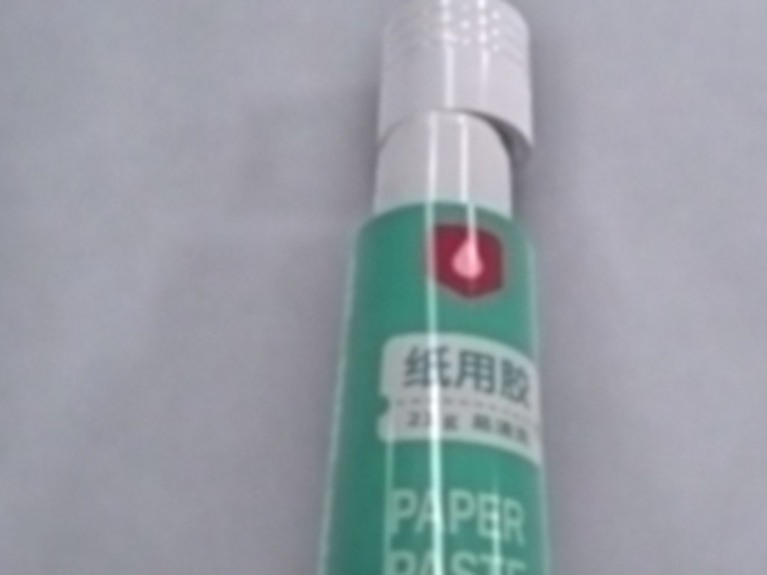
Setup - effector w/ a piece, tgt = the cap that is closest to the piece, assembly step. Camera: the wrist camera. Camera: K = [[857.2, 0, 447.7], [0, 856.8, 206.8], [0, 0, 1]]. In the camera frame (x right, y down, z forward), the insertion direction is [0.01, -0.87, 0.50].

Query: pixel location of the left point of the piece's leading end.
(385, 148)

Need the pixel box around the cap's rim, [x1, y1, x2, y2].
[390, 117, 519, 188]

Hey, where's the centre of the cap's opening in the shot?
(454, 155)

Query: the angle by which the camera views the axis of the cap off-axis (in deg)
57

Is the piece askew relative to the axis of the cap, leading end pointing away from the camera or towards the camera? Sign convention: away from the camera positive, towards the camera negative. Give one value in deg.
7

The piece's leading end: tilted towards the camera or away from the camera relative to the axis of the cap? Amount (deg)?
7° away

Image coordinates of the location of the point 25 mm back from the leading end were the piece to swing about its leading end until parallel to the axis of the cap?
(441, 301)

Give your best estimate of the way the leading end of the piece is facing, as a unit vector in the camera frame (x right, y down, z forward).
[0.02, -0.80, 0.60]

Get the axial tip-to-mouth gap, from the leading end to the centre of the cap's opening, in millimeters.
4.9

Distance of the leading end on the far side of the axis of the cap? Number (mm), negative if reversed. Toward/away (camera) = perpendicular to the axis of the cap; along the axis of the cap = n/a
-9.0

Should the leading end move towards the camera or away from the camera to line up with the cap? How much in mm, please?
9.0 mm away

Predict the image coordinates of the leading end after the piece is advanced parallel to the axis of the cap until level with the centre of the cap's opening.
(444, 123)

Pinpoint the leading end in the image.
(444, 149)
